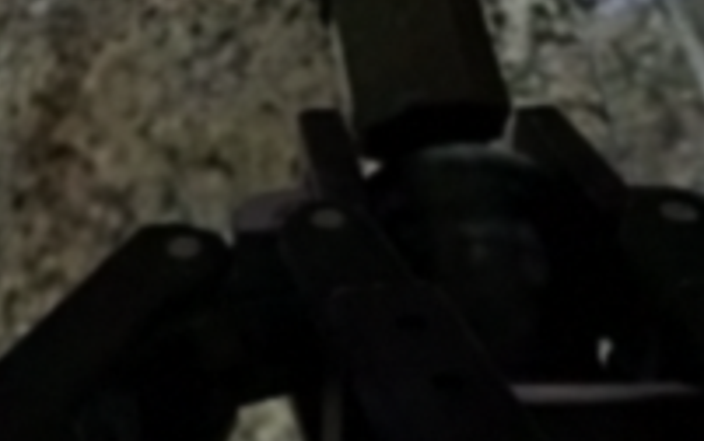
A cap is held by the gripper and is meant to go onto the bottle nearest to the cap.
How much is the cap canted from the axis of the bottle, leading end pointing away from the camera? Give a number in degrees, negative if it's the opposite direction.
13

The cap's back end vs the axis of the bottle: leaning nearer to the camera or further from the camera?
nearer

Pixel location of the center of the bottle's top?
[431, 134]

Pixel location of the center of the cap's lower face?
[447, 204]

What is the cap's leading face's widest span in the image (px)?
205

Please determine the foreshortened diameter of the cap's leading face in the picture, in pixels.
109

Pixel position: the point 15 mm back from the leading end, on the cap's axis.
[466, 291]

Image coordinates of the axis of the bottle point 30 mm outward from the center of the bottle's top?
[478, 322]

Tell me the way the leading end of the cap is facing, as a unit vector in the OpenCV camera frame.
[0.01, -0.74, 0.68]

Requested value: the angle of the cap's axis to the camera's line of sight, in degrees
57

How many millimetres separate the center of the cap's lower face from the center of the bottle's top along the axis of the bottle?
11.0 mm

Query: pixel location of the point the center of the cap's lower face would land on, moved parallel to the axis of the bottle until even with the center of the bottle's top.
[432, 140]
